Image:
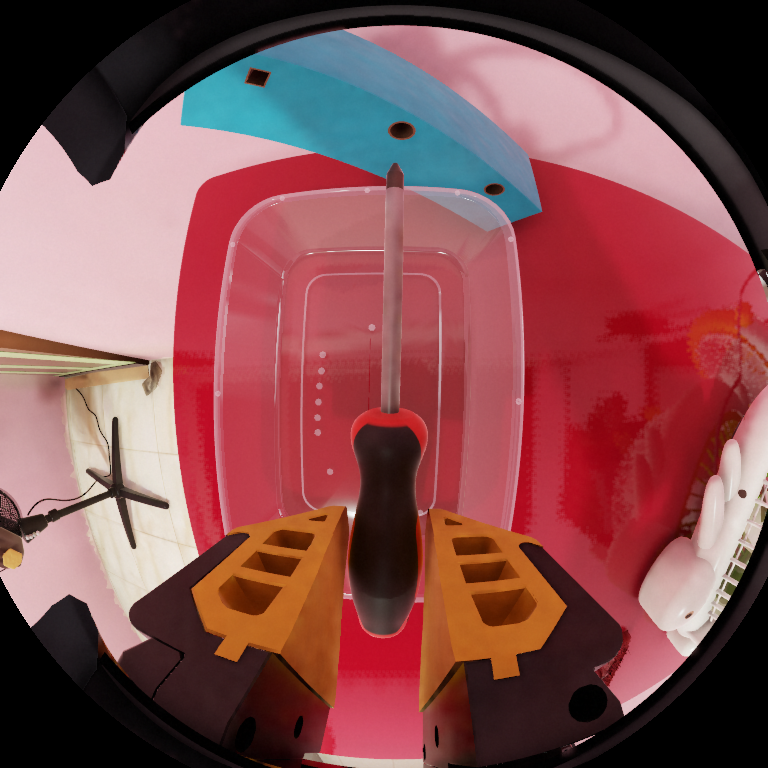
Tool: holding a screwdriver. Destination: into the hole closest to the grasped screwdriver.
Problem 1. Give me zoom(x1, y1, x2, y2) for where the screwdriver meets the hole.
zoom(290, 50, 480, 240)
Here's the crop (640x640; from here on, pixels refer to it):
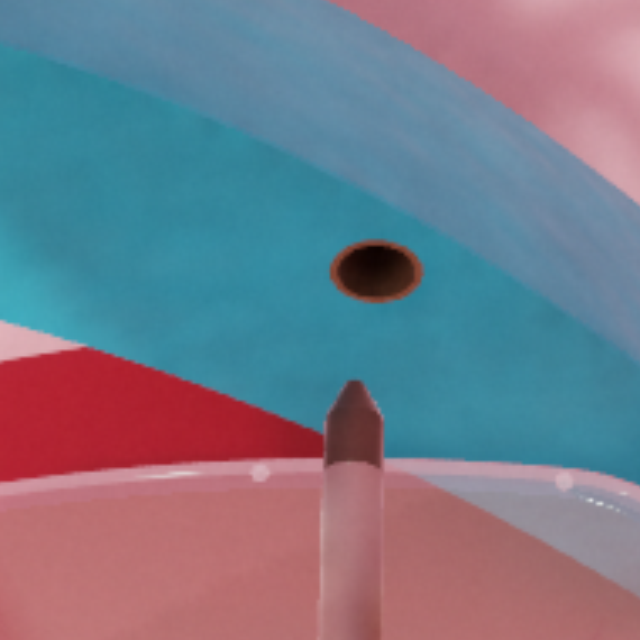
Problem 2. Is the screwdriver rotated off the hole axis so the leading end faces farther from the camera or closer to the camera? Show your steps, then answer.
If it were straight, the screwdriver would be seen about 47° from end-on
It's seen about 57° from end-on
Its tail end leans 57 - 47 = 10° farther from the camera, so its leading end points closer to the camera
Final answer: closer
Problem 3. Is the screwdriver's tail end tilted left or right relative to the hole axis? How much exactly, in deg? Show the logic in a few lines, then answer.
Leading end at (354, 382)
20 mm back along its center line: (350, 594)
If it were straight, that would be at (352, 574)
The difference has a component of 1.8 px left
At about 13.43 px/mm, that's 1.8 / 13.43 = 0.1 mm
Its tail end leans asin(0.1 / 20) = 0° that way
Final answer: 0 degrees
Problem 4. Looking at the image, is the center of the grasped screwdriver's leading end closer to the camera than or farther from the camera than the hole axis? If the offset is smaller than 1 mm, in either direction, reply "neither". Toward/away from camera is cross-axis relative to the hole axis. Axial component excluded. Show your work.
Leading end at (354, 382), hole at (376, 272)
Gap along the axis ≈ 22.8 mm
Pushed straight in, it lands at (356, 224)
Its miss has a component of 47.7 px closer to the camera
Scale that way ≈ 7.18 px/mm
Offset = 47.7 / 7.18 = 6.6 mm
Final answer: closer
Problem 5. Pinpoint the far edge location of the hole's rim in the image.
(376, 298)
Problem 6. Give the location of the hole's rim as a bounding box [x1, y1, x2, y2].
[337, 245, 415, 298]
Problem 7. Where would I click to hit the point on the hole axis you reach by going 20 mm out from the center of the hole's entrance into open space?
(377, 409)
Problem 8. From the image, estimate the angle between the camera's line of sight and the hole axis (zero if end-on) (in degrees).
41 degrees
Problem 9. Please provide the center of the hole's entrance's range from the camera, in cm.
11.0 cm
